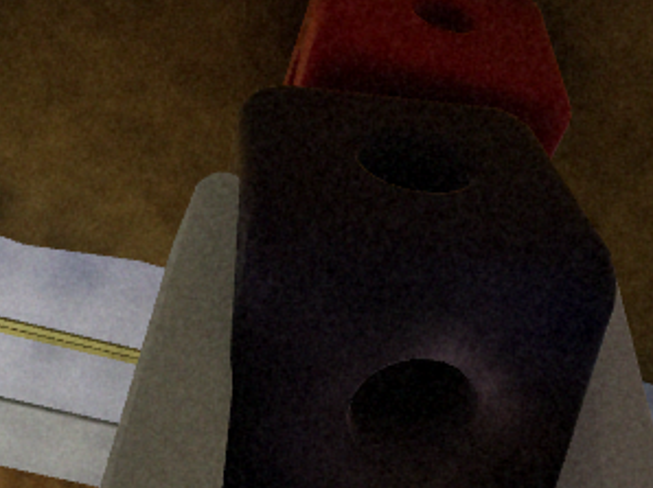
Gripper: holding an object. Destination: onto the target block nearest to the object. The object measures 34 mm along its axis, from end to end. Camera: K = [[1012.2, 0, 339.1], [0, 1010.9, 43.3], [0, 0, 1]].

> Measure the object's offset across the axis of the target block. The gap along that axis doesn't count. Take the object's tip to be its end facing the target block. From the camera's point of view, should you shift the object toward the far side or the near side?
The near side
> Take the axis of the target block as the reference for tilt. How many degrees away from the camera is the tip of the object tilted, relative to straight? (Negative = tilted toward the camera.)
6°
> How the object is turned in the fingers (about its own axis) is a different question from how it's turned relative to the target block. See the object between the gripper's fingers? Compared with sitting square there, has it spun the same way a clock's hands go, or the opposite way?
It has spun the opposite way to a clock's hands, by 5°.
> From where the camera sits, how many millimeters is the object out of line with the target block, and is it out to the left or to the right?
5.5 mm, to the left
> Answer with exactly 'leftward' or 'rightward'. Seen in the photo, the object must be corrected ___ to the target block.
rightward
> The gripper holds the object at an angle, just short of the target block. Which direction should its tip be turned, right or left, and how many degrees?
Right, 10 degrees
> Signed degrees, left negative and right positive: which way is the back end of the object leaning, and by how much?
+10°
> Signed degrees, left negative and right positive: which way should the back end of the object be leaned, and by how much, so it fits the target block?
-10°
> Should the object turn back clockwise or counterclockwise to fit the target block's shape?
clockwise
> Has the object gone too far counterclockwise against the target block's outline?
Yes
